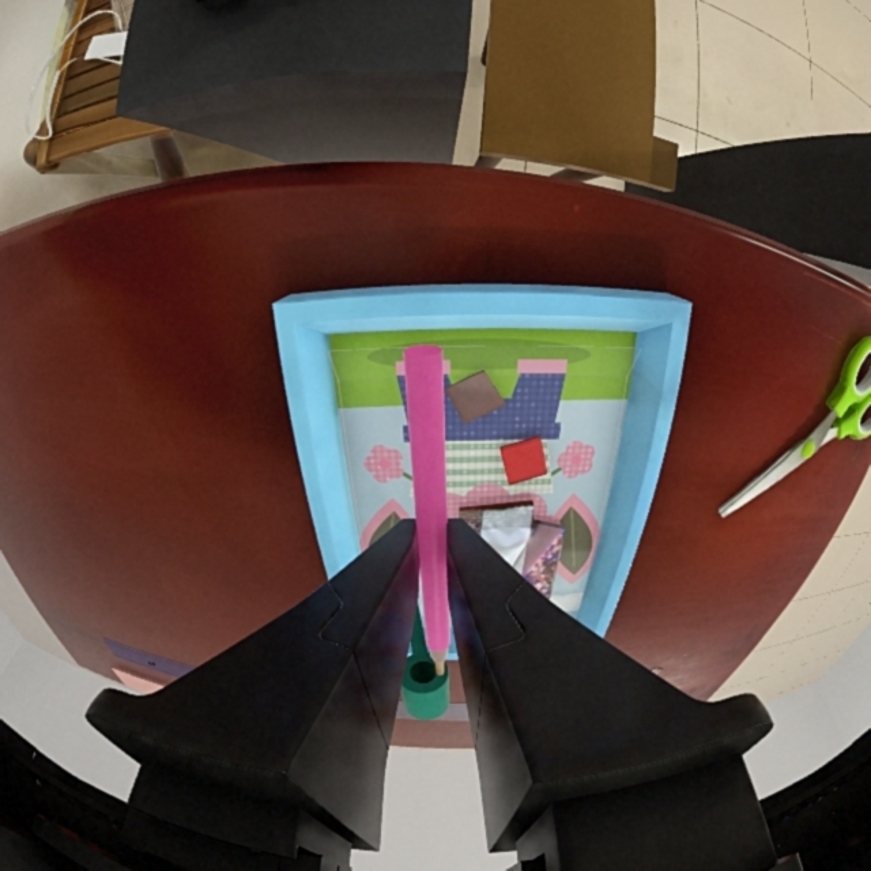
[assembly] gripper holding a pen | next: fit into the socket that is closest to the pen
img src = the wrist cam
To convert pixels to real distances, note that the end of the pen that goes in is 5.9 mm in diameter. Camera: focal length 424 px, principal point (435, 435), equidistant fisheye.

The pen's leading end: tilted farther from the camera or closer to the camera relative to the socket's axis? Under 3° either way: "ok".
ok

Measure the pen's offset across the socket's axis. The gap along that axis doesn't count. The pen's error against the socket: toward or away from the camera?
Toward

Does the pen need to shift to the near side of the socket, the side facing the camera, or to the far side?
far
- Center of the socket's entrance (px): (423, 672)
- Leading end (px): (440, 672)
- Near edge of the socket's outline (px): (423, 683)
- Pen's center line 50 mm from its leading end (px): (434, 574)
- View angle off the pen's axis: 30.0°
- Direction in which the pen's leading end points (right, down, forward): [0.04, 0.88, 0.47]
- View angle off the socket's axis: 30.7°

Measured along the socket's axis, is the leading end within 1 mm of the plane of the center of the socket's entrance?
Yes
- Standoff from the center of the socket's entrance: 0.7 mm
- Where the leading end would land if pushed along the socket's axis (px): (440, 673)
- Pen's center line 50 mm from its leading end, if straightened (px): (434, 573)
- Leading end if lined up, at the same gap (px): (422, 671)
